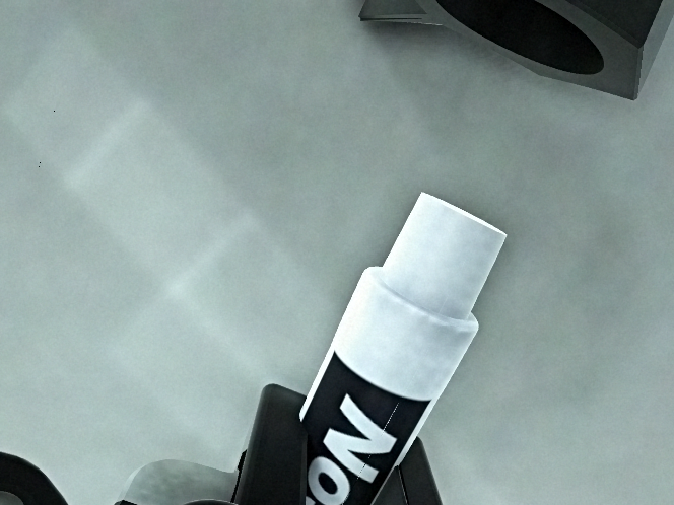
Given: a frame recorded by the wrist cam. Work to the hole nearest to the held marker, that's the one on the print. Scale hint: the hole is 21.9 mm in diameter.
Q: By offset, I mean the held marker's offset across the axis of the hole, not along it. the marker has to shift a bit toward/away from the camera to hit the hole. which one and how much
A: toward, 3.4 mm

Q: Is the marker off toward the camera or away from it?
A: away

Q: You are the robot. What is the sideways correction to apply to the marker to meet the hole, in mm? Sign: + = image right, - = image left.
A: -3.9 mm

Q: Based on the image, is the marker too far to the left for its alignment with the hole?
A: No
